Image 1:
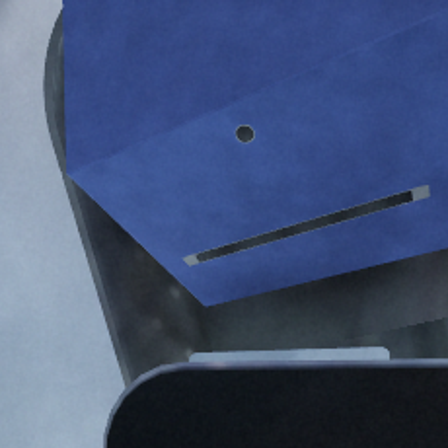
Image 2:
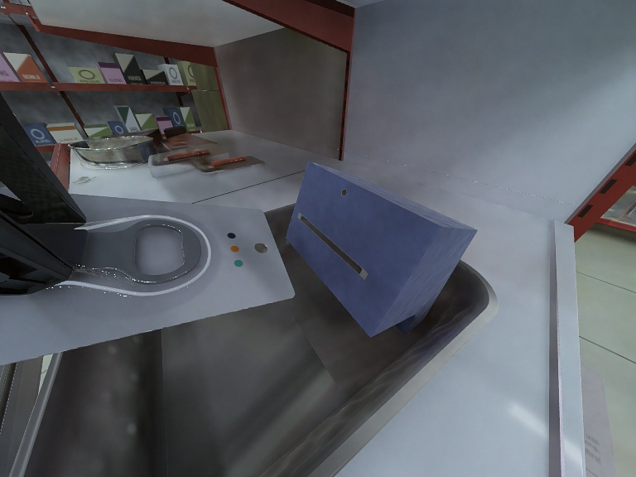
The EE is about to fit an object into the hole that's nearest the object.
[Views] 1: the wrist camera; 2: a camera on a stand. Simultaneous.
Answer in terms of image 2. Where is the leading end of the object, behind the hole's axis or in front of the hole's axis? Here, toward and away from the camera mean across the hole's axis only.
Behind

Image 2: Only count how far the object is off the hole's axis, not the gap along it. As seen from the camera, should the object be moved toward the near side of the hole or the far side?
near

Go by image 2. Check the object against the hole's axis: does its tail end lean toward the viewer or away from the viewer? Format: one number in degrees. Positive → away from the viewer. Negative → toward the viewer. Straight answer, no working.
0

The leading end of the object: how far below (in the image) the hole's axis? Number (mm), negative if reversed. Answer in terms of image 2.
4.7

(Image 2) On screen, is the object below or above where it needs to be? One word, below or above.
below

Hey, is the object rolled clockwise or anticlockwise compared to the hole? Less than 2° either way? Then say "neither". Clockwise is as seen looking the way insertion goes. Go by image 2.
Clockwise
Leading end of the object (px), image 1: (288,350)
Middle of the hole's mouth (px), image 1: (294,230)
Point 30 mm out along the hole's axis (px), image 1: (294,322)
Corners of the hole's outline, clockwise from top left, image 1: (193,255), (411,189), (413,200), (199,262)
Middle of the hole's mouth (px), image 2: (325,239)
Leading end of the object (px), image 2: (276,247)
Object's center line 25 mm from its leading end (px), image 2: (238,248)
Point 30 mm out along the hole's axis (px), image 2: (290,239)
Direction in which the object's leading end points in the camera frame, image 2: [0.78, -0.01, 0.63]
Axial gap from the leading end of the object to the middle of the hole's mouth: 34.5 mm
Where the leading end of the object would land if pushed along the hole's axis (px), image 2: (317,246)
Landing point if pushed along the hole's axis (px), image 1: (287,252)

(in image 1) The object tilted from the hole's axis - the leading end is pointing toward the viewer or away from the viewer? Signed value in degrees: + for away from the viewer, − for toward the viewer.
0
